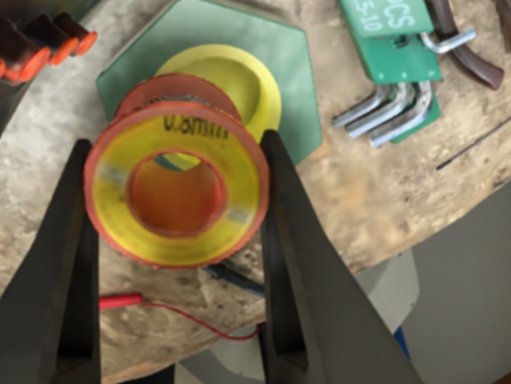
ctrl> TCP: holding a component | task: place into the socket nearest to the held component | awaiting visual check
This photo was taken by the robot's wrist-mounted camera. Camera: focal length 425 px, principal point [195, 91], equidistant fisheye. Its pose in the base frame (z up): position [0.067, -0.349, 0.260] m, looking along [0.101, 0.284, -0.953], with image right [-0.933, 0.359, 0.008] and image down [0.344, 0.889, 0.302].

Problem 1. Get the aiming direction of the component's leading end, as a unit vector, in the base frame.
[0.05, 0.10, -0.99]
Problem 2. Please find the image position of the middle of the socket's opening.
[213, 114]
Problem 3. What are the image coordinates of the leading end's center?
[177, 140]
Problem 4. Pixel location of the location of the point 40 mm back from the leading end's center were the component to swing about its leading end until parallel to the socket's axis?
[172, 203]
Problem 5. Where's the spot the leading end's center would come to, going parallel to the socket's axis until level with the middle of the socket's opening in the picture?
[179, 111]
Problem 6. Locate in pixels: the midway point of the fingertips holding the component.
[175, 142]
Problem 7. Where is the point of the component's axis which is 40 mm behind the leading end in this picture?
[174, 188]
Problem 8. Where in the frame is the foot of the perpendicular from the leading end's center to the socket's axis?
[217, 143]
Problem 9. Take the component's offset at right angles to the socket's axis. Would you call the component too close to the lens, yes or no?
Yes
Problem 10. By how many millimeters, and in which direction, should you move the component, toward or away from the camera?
1.8 mm away from the camera
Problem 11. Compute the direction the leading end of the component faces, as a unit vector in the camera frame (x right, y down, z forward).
[-0.02, -0.20, 0.98]
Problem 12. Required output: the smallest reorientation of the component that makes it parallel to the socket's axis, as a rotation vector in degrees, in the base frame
[-5, 3, 0]
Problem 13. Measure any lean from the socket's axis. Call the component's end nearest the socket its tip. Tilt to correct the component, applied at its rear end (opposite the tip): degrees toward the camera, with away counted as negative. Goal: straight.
-6°
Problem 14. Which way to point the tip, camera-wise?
Toward the camera.
